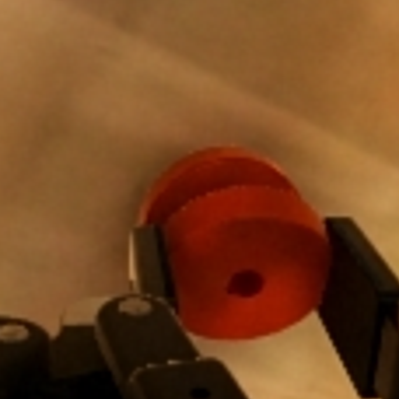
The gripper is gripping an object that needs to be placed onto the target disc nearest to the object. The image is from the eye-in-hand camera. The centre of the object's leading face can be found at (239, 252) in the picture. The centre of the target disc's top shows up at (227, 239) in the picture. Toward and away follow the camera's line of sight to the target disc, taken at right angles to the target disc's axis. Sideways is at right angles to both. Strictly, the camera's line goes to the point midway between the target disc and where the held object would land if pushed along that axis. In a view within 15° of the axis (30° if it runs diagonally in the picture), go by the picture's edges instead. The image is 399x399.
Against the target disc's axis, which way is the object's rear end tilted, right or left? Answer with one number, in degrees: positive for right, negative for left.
-13
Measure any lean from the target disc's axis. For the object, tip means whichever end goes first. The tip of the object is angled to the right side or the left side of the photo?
It is angled to the right side.
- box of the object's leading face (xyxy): [151, 184, 327, 310]
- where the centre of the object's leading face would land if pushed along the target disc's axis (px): (230, 236)
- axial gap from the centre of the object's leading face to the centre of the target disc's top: 9 mm
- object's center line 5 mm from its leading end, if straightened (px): (245, 262)
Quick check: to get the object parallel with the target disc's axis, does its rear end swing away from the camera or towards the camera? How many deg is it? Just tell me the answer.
17° towards
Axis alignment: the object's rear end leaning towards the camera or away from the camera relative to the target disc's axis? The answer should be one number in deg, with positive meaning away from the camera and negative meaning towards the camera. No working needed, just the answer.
17
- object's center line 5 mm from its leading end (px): (243, 269)
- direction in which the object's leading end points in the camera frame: [-0.02, -0.62, 0.79]
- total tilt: 21°
